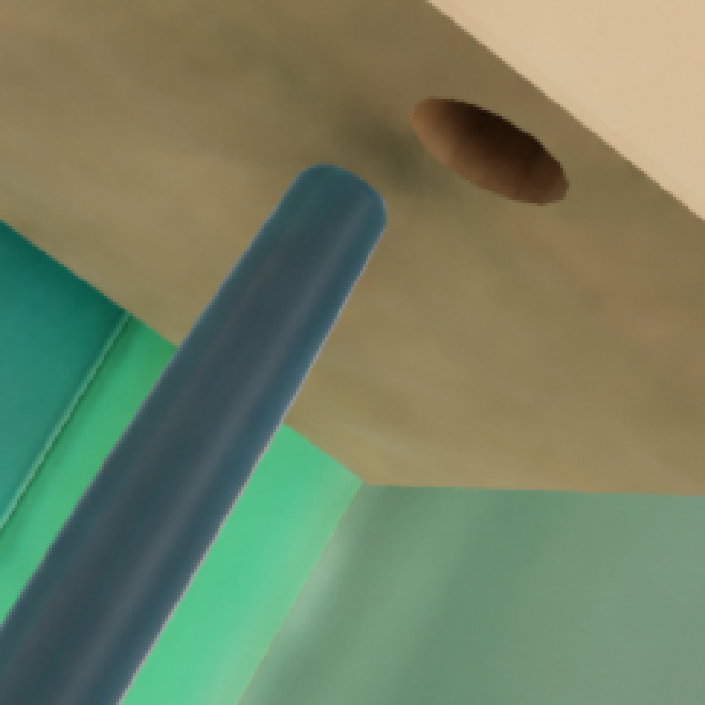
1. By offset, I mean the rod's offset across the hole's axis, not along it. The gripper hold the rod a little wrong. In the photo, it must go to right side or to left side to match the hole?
Right side
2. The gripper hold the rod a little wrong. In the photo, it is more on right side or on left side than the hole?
Left side
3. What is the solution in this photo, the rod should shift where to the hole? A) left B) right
B
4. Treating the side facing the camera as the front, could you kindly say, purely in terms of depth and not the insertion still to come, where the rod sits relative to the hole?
Behind it
